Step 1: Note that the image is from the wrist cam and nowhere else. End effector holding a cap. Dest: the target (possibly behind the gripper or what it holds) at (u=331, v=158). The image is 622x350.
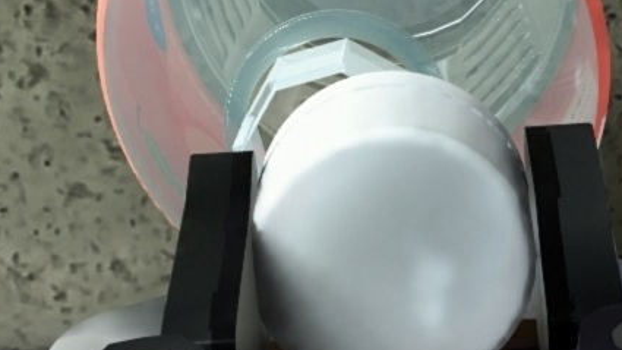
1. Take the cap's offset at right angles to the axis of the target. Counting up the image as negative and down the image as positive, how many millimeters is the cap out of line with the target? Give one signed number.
-1.6 mm
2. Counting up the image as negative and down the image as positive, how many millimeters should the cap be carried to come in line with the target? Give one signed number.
+1.6 mm
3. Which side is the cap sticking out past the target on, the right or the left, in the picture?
right
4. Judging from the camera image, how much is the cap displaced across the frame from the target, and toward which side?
8.2 mm toward the right
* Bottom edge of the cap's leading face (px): x=393, y=326
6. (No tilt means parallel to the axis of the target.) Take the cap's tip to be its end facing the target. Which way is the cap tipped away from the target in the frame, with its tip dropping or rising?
rising
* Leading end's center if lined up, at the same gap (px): x=322, y=213
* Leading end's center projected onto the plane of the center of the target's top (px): x=395, y=147
